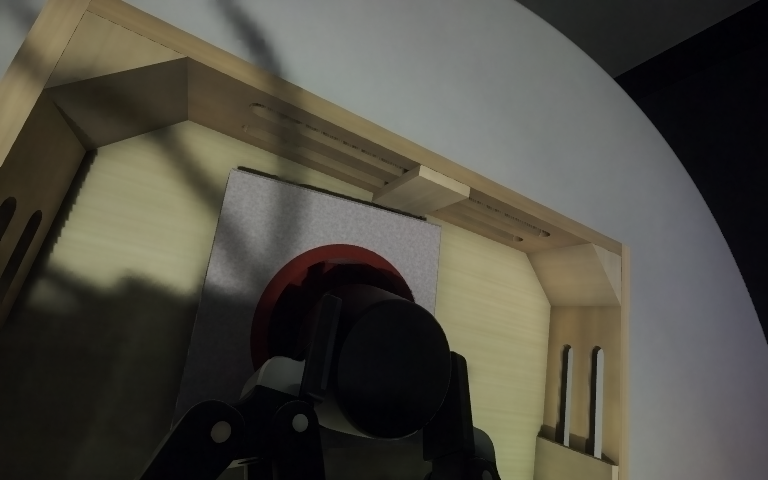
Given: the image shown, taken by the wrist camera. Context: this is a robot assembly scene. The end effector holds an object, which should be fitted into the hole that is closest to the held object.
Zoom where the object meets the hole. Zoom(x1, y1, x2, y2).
zoom(170, 130, 520, 480)
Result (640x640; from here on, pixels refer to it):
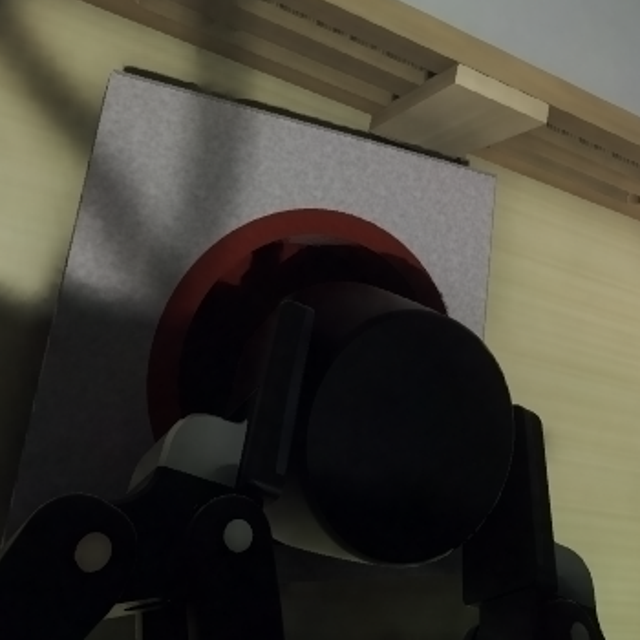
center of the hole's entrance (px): [318, 369]
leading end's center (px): [341, 410]
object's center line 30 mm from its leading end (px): [399, 428]
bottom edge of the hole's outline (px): [281, 515]
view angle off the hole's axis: 22°
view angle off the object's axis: 24°
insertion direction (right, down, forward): [-0.47, 0.16, 0.87]
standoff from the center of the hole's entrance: 2 mm
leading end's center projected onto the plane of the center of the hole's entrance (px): [338, 409]
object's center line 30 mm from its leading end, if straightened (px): [401, 428]
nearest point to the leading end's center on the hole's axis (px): [321, 370]

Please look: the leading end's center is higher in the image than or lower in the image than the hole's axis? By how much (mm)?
lower, 8 mm

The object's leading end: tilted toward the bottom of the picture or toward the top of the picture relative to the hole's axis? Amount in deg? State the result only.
0°

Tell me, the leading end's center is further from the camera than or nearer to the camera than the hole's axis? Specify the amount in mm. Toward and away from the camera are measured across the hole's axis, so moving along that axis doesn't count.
further, 8 mm

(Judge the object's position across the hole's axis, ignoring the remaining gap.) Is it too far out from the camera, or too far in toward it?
Too far out from the camera, 8 mm.
